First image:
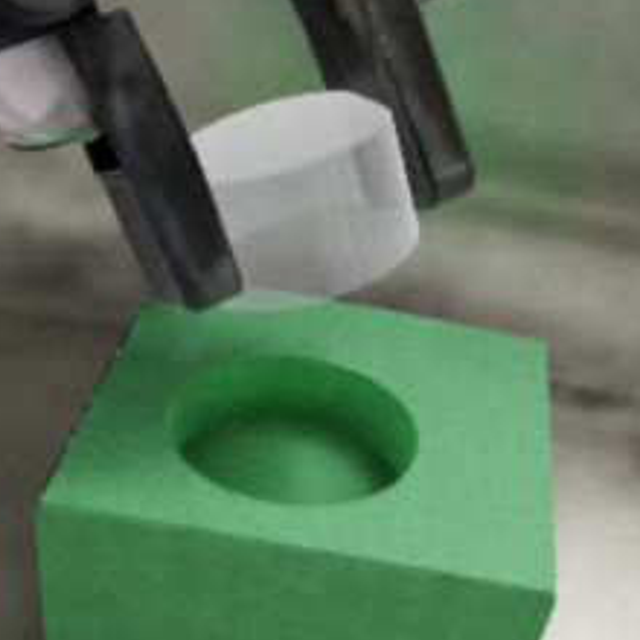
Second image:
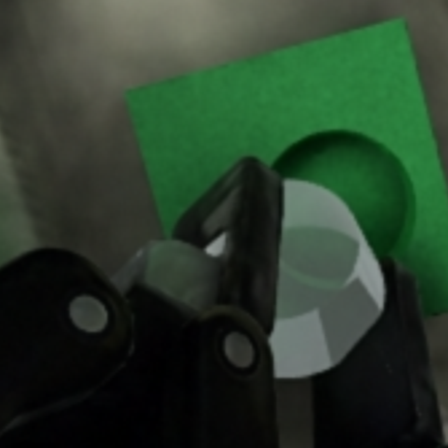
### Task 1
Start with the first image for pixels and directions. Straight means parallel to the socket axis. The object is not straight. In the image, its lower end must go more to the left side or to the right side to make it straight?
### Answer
left
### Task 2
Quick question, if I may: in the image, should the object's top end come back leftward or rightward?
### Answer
It should come back 22° rightward.
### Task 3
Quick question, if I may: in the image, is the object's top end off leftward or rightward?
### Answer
It is off 22° leftward.
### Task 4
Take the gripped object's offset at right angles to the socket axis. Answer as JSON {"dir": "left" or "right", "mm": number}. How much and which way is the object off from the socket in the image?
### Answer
{"dir": "left", "mm": 1}
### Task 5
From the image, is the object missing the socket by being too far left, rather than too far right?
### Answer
Yes
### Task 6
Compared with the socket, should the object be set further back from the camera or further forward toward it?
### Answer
Further forward
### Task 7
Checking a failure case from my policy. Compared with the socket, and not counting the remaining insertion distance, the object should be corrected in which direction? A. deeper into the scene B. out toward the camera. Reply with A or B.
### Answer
B
